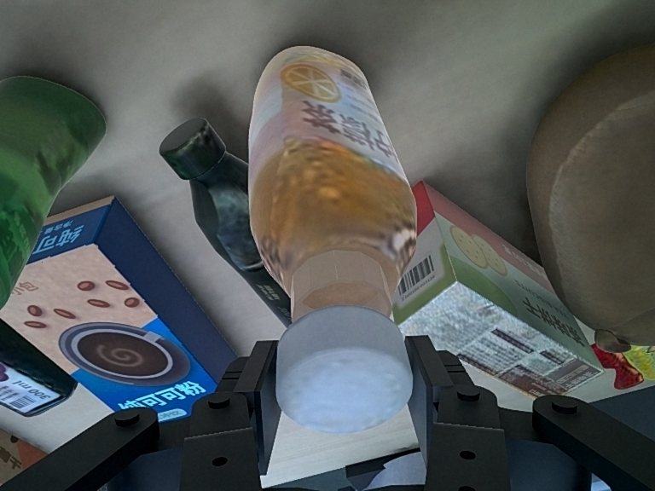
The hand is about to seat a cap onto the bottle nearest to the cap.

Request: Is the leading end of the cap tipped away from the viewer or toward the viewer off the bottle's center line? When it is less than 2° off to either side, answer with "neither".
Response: away
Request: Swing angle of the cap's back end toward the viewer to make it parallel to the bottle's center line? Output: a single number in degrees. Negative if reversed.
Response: -5
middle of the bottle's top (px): [342, 315]
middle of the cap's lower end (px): [340, 349]
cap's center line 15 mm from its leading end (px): [344, 390]
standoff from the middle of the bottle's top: 13.8 mm
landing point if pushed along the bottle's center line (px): [336, 315]
